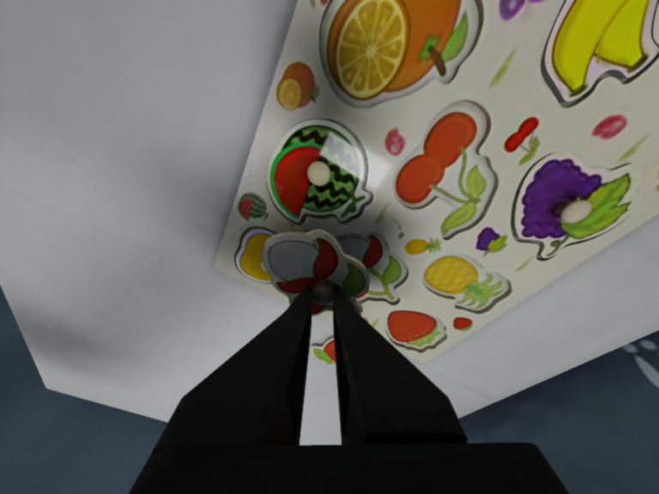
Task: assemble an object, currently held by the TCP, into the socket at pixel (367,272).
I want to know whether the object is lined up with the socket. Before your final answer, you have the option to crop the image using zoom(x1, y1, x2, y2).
zoom(160, 90, 470, 400)
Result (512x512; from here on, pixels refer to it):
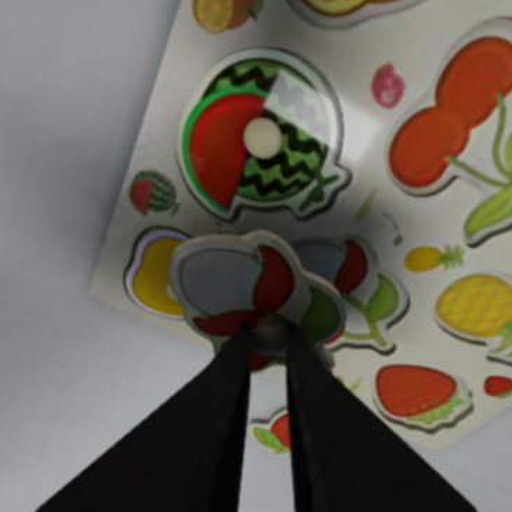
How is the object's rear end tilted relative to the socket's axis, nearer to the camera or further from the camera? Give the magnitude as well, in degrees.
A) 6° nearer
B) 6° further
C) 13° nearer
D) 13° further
B
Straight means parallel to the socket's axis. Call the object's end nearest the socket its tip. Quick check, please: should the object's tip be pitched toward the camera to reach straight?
No
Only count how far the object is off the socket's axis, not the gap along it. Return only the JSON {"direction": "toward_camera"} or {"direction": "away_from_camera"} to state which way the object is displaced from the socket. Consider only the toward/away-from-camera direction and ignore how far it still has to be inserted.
{"direction": "toward_camera"}
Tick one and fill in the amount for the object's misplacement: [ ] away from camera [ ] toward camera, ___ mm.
Toward camera, 18.7 mm
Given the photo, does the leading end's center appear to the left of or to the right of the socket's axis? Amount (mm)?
left, 31.7 mm
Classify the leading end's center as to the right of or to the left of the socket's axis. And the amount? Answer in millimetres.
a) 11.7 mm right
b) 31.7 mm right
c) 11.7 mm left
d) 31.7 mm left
d
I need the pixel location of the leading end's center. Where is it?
[265, 310]
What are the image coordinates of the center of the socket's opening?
[343, 302]
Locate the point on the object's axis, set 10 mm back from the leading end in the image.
[264, 331]
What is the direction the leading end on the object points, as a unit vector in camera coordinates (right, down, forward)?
[-0.01, -0.57, 0.82]
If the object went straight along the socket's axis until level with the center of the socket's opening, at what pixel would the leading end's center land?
[272, 268]
